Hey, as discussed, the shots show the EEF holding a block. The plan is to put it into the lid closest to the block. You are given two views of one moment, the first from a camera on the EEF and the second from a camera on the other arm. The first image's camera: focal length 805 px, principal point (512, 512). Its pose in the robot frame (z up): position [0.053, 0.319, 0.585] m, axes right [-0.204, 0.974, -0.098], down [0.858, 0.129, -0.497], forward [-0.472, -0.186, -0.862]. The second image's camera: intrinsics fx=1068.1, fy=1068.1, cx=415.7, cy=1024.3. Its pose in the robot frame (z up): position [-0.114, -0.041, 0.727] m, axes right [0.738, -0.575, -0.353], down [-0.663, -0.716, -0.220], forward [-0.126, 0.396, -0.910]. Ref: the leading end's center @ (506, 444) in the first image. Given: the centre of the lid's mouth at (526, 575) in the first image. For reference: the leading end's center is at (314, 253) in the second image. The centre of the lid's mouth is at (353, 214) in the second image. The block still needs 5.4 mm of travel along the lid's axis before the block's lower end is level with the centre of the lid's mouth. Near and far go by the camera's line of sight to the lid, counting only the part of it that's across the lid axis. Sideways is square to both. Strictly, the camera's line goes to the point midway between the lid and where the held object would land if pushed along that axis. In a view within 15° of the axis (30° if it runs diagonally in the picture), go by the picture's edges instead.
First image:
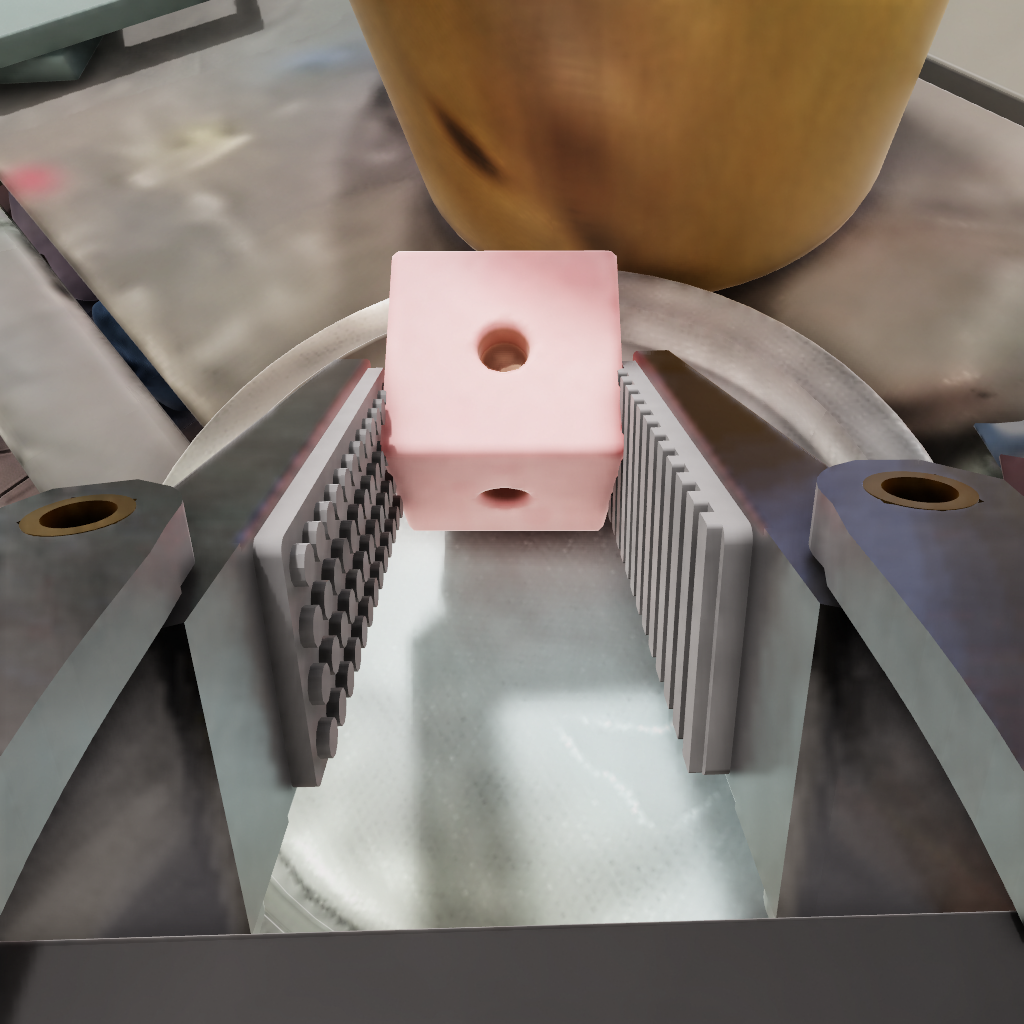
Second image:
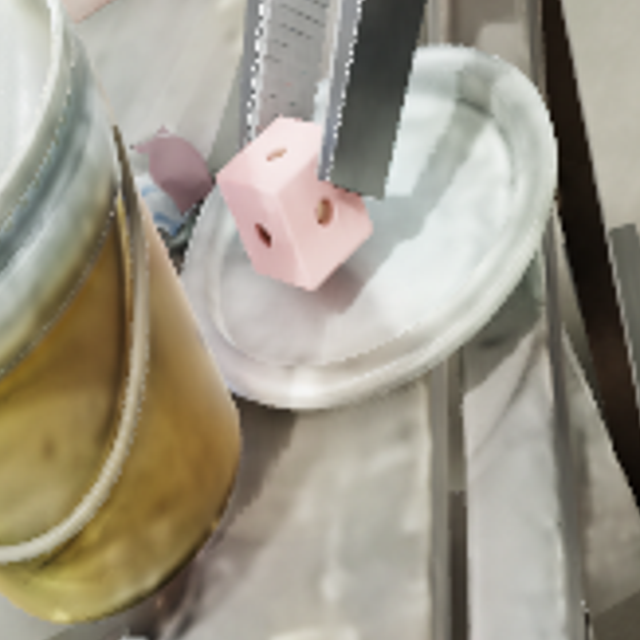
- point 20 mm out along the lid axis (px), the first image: (513, 509)
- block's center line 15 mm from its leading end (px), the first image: (505, 400)
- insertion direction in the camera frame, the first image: [0.10, 0.50, 0.86]
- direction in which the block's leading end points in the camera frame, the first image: [0.01, 0.34, 0.94]
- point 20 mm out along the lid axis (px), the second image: (327, 155)
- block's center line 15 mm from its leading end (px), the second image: (295, 203)
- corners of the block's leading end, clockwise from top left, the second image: (255, 274), (316, 216), (375, 231), (311, 292)
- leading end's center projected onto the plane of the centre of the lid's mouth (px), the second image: (321, 268)
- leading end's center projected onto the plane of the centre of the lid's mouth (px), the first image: (509, 463)

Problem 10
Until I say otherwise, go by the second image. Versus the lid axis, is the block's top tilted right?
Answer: yes

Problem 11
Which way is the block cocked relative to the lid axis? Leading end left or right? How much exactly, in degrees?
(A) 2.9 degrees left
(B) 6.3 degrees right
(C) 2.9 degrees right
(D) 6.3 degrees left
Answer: D

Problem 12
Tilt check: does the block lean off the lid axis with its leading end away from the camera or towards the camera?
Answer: towards

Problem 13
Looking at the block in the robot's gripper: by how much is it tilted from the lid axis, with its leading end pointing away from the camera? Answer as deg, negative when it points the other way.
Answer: -9.6

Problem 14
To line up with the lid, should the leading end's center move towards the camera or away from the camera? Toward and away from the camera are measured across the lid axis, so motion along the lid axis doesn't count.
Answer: away

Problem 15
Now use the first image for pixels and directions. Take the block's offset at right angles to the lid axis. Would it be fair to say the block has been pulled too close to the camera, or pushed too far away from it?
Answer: pushed

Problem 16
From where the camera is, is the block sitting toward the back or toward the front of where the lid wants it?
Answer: back

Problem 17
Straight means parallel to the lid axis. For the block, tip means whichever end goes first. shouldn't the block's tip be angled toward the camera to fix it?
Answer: yes

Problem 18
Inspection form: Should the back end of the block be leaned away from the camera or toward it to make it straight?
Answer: The back end should be leaned 10.9° away from the camera.
